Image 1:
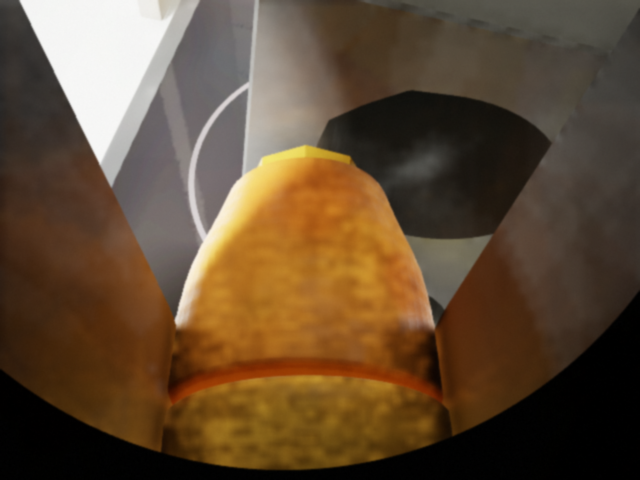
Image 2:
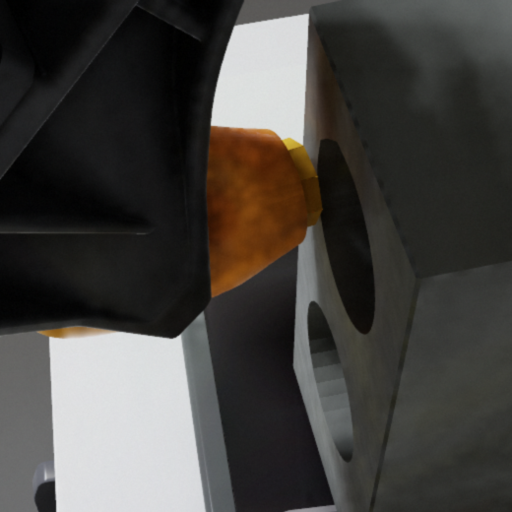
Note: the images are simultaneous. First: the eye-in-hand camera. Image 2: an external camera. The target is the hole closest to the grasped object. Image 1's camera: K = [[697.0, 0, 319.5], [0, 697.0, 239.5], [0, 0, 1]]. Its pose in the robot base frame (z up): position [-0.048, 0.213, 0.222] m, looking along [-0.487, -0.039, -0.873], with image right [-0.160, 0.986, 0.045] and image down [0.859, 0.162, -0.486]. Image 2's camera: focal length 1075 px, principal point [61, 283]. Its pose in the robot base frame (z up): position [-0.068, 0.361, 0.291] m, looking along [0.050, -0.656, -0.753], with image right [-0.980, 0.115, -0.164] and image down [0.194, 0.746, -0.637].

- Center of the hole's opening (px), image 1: [432, 175]
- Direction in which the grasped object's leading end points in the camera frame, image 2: [0.96, -0.27, 0.09]
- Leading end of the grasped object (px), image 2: [303, 181]
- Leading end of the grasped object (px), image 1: [307, 182]
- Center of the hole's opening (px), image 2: [343, 234]
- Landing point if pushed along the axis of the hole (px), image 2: [316, 178]
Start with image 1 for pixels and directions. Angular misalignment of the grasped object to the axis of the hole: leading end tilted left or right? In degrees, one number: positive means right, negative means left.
-9
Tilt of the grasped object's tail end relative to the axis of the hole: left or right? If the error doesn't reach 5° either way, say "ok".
Right
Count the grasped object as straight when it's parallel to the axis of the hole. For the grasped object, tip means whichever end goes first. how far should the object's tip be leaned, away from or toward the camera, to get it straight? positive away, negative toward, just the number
-3°
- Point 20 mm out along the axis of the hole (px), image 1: [421, 289]
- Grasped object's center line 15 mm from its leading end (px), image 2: [234, 200]
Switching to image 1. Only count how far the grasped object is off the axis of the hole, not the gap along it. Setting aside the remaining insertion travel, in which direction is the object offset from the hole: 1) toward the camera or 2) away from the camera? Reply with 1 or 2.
2
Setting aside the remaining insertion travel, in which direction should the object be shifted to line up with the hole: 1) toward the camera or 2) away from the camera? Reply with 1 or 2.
1
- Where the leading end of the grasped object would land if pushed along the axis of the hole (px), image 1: [310, 168]
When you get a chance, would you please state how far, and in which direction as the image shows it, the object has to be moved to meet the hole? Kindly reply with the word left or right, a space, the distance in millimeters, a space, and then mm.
right 19 mm
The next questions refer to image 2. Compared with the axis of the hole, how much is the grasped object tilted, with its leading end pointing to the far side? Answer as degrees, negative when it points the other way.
8
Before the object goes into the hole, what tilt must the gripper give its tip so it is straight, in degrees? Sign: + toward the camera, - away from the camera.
+8°
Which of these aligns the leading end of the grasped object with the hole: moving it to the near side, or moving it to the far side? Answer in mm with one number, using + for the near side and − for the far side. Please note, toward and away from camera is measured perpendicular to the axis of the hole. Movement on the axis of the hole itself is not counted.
15
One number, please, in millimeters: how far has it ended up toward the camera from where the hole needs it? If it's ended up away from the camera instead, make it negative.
-15 mm
